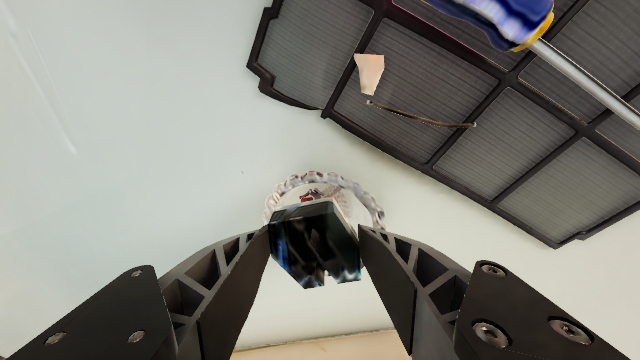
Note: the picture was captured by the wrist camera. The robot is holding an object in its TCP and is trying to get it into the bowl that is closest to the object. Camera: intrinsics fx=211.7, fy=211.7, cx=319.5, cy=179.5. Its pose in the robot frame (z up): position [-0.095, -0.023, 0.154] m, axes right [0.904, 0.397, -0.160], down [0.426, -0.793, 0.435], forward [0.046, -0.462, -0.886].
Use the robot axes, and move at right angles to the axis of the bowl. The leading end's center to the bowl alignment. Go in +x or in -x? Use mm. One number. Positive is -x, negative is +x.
-4.9
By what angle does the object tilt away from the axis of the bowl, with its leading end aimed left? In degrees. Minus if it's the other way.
10
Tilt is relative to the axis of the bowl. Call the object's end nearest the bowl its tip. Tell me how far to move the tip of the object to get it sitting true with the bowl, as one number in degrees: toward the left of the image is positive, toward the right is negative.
-10°
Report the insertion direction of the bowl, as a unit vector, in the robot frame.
[0.00, 0.00, -1.00]
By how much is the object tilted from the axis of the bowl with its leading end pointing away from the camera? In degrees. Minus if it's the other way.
6
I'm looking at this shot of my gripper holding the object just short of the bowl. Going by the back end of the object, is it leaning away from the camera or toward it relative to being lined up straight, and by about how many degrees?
Toward the camera, 6°
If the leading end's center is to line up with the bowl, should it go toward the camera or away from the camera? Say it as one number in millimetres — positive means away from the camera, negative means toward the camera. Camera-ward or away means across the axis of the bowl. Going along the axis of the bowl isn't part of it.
13.3
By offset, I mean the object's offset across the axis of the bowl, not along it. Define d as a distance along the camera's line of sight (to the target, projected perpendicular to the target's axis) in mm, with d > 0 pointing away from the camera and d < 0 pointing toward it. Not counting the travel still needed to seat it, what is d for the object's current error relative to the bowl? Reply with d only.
-13.3
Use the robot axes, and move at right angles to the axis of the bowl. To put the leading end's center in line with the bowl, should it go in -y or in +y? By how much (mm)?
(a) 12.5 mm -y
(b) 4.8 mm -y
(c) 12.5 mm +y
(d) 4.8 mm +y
a
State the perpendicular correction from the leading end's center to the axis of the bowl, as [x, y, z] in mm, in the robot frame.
[4.9, -12.5, 0.0]
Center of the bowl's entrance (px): [321, 231]
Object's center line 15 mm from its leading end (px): [317, 253]
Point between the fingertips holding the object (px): [316, 241]
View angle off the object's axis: 37°
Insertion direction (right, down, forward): [0.16, -0.44, 0.89]
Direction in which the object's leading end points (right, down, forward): [-0.03, -0.38, 0.92]
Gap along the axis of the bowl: 19.6 mm
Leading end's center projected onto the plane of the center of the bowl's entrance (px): [322, 216]
